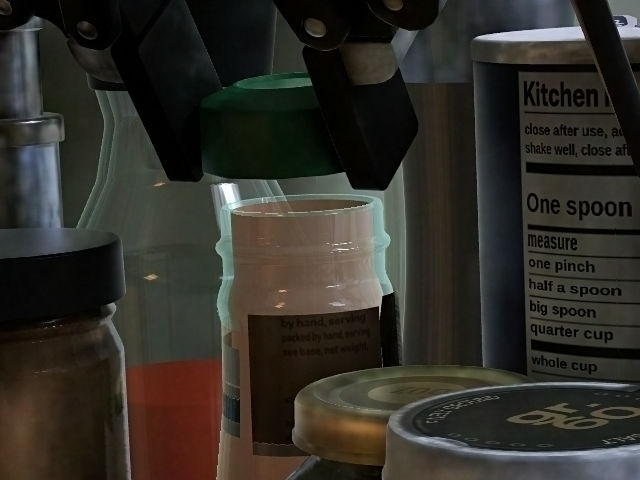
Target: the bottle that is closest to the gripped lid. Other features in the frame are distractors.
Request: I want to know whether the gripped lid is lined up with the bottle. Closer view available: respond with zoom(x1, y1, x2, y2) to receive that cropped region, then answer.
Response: zoom(150, 0, 470, 320)
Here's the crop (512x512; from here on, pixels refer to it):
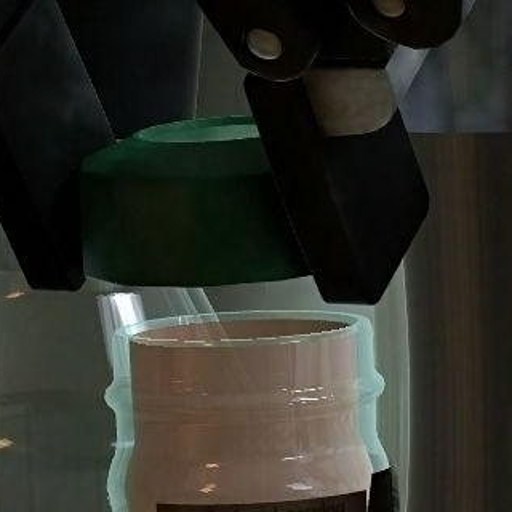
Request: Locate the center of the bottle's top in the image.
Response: (242, 324)
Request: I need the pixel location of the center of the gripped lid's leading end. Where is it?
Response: (235, 258)
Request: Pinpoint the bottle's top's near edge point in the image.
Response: (242, 340)
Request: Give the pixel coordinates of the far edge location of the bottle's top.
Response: (241, 310)
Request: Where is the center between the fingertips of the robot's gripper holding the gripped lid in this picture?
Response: (233, 259)
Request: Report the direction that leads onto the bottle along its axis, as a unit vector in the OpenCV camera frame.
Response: [0.04, 0.99, 0.13]
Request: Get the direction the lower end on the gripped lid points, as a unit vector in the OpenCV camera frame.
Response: [0.08, 0.98, 0.21]
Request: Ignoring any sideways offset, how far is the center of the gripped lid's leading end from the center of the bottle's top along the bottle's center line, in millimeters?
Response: 9.1 mm
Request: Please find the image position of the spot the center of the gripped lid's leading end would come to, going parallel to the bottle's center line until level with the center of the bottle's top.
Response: (238, 326)
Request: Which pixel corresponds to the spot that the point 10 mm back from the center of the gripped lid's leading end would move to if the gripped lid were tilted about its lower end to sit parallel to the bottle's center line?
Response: (232, 183)
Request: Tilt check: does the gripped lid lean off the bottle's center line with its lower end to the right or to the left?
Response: Right
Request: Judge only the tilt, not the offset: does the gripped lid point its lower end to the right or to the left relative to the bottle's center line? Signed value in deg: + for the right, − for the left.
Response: 2.0
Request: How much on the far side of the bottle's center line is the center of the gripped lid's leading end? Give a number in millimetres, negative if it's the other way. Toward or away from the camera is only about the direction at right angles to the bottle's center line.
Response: -1.9
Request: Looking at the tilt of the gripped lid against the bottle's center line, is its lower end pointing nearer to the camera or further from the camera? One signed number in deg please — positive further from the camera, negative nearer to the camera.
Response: 4.2
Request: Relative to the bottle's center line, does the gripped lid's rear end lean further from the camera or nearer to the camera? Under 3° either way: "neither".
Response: Nearer
